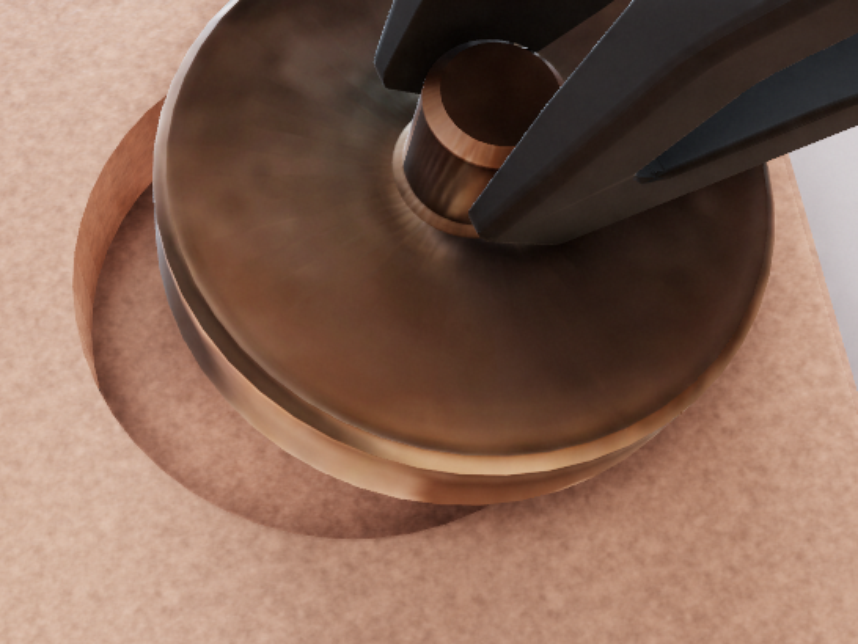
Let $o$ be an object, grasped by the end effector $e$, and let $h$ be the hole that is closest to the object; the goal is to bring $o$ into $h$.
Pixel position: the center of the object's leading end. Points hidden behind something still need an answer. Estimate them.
[443, 232]
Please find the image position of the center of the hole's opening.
[346, 270]
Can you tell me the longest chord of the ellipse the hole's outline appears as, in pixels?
550 px
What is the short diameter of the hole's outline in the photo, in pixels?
501 px
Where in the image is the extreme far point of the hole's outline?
[403, 40]
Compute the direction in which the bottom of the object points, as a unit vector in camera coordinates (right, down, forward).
[-0.05, 0.31, 0.95]
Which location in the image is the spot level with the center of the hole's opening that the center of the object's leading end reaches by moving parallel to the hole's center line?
[433, 261]
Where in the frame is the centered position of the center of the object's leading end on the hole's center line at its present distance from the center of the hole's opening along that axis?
[351, 241]
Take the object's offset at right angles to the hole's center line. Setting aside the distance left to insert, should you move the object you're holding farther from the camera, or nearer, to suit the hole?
Nearer
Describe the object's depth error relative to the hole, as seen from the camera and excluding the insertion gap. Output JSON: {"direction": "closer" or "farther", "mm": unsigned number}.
{"direction": "farther", "mm": 3.8}
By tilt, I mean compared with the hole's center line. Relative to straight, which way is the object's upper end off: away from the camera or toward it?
Its upper end is off away from the camera.
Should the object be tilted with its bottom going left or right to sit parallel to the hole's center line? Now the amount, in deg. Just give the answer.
right, 3°
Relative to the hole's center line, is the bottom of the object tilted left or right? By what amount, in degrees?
left, 3°
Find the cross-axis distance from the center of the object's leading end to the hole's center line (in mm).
11.2 mm
